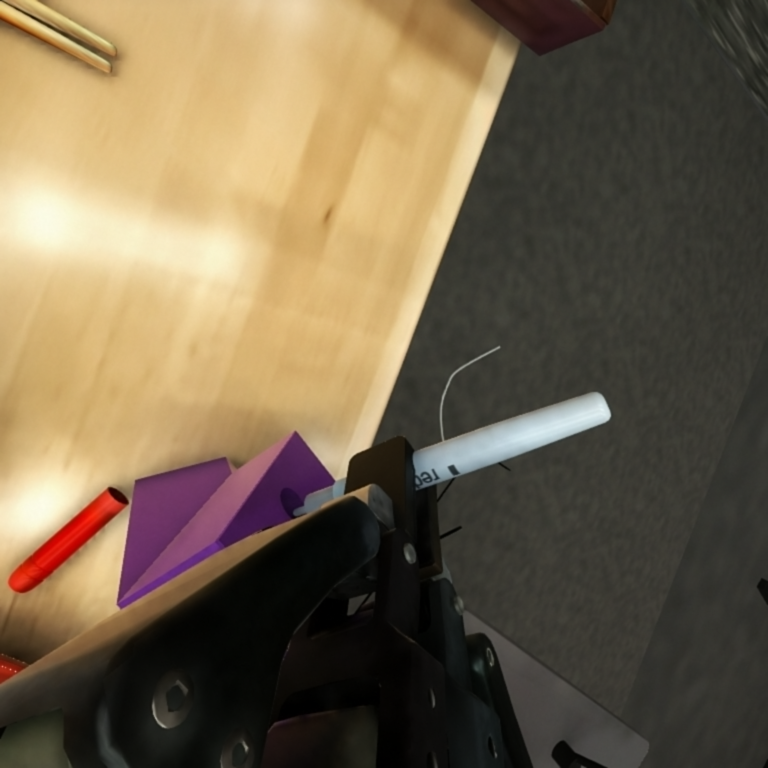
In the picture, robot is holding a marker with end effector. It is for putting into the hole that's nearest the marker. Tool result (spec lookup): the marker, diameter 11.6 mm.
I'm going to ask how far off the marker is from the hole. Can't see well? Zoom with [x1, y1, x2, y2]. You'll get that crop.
[260, 470, 360, 570]
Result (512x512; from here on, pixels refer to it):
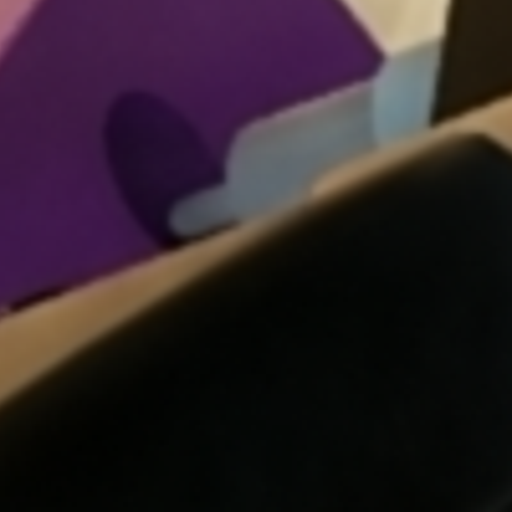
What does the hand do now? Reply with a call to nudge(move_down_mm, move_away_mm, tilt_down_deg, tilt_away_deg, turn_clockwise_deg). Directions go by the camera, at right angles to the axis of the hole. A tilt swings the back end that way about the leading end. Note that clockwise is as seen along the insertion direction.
nudge(-2.9, 2.9, -10, 11, 0)
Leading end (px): (174, 222)
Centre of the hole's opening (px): (169, 177)
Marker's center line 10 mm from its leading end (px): (283, 184)
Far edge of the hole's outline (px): (211, 152)
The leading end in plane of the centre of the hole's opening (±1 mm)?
Yes
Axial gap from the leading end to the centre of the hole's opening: 0.2 mm
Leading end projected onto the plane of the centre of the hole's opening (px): (172, 224)
